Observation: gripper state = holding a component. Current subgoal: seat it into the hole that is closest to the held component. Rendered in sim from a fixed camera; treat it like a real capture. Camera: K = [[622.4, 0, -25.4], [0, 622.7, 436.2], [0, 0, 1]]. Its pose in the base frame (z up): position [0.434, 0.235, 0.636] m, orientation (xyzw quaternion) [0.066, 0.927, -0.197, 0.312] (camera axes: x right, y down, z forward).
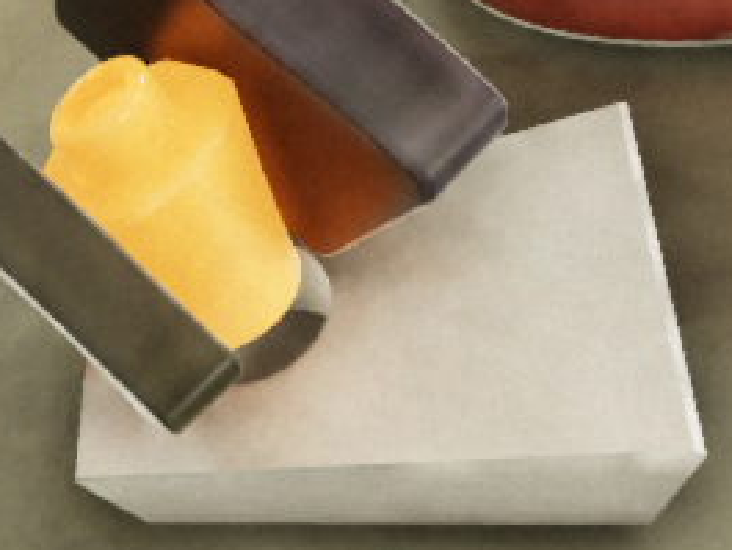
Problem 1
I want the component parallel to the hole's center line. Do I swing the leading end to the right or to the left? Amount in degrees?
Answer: 1.2° left
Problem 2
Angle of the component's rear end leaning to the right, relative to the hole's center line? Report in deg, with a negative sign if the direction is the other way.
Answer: -1.2
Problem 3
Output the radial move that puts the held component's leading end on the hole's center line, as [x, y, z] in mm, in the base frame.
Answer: [-0.3, 0.1, 0.0]
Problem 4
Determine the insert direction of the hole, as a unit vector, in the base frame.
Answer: [0.00, 0.00, -1.00]
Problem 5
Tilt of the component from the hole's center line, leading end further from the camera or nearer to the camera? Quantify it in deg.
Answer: 5.7° nearer
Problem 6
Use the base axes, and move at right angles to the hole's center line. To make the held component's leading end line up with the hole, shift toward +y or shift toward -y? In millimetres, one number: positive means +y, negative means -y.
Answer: 0
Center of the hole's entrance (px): (240, 312)
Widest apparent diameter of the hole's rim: 177 px
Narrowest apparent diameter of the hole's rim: 133 px
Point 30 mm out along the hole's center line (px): (129, 137)
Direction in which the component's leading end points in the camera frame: [0.64, 0.39, 0.66]
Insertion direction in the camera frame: [0.61, 0.32, 0.73]
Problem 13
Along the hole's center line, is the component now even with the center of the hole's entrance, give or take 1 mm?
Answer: No
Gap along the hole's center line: 5 mm
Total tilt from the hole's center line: 5.8°
